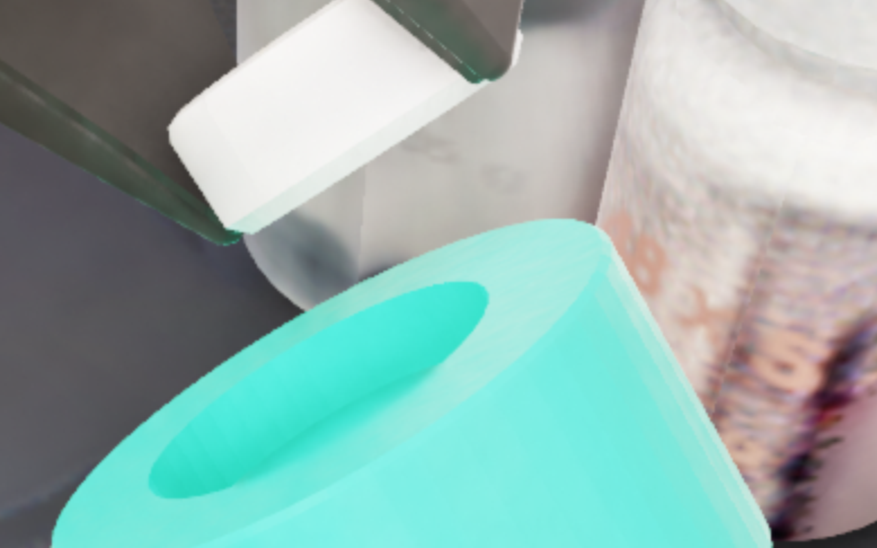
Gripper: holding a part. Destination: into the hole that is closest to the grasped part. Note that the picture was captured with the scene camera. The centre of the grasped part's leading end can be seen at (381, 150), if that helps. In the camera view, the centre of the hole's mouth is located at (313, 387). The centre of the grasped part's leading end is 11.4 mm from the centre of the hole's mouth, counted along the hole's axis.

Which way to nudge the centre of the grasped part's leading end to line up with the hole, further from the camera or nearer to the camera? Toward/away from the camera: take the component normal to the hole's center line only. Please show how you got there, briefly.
Leading end at (381, 150), hole at (313, 387)
Gap along the axis ≈ 11.4 mm
Pushed straight in, it lands at (451, 271)
Its miss has a component of 31.2 px further from the camera
Scale that way ≈ 3.18 px/mm
Offset = 31.2 / 3.18 = 9.8 mm
Answer: nearer

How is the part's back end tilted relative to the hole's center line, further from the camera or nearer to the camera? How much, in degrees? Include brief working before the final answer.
Leading end at (381, 150)
10 mm back along its center line: (313, 44)
If it were straight, that would be at (318, 41)
The difference has a component of 2.5 px further from the camera
At about 1.52 px/mm, that's 2.5 / 1.52 = 1.6 mm
Its back end leans asin(1.6 / 10) = 9° that way, so its leading end points nearer to the camera
Answer: 9 degrees further

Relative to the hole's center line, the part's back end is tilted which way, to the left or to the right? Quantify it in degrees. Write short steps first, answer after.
Leading end at (381, 150)
10 mm back along its center line: (313, 44)
If it were straight, that would be at (318, 41)
The difference has a component of 4.3 px to the left
At about 13.12 px/mm, that's 4.3 / 13.12 = 0.3 mm
Its back end leans asin(0.3 / 10) = 2° that way, so its leading end points to the right
Answer: 2 degrees left

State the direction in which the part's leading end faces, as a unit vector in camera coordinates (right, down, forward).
[0.54, 0.84, 0.04]
